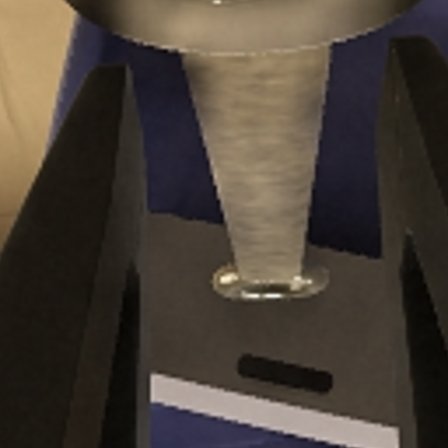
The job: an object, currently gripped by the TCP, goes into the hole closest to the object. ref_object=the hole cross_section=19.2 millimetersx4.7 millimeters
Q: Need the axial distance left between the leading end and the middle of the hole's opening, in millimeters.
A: 30.2 mm

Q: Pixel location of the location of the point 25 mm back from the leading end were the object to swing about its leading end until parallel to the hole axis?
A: (268, 221)

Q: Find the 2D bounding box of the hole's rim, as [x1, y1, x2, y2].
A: [236, 354, 333, 393]

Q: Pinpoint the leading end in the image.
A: (271, 289)

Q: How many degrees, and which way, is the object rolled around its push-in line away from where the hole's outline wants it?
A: 16° counterclockwise.

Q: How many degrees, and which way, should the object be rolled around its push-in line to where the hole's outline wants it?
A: 16° clockwise.

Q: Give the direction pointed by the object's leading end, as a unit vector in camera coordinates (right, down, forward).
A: [0.06, 0.27, 0.96]

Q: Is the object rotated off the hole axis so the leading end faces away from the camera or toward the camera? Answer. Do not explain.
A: Away

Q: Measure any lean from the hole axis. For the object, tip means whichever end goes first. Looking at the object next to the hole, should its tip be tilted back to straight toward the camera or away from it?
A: Its tip should be tilted back toward the camera.

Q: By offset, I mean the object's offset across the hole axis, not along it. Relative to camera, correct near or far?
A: Near

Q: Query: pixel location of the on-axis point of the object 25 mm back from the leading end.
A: (269, 260)

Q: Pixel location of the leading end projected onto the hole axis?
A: (284, 316)

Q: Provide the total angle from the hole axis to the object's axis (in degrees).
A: 14°
